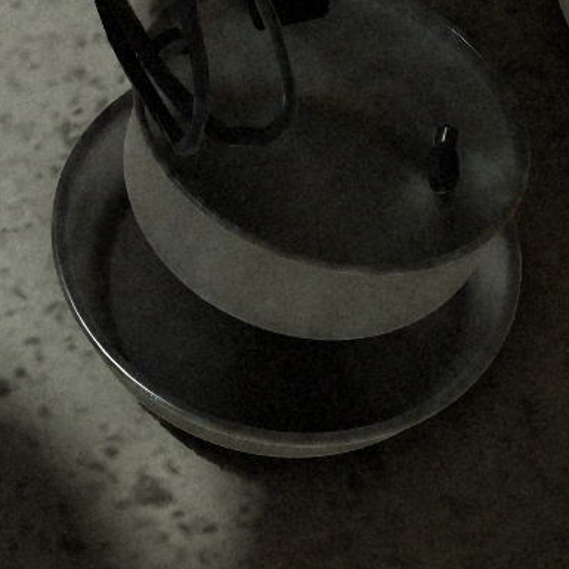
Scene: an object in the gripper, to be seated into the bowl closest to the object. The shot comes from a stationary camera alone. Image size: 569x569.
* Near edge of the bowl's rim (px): (240, 424)
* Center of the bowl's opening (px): (288, 240)
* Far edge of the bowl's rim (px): (333, 67)
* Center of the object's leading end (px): (294, 215)
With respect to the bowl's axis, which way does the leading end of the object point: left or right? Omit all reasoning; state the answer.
Left
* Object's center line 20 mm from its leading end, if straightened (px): (305, 173)
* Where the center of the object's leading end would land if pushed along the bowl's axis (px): (288, 238)
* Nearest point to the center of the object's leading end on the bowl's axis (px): (295, 216)
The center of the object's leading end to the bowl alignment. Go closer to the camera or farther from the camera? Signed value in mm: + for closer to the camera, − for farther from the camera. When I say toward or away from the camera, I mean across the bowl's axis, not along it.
0.4
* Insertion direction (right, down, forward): [-0.15, 0.56, 0.81]
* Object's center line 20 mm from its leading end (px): (313, 167)
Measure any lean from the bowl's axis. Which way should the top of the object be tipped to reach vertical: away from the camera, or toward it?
toward
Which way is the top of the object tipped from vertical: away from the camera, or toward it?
away
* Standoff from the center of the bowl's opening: 11.8 mm
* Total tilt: 9°
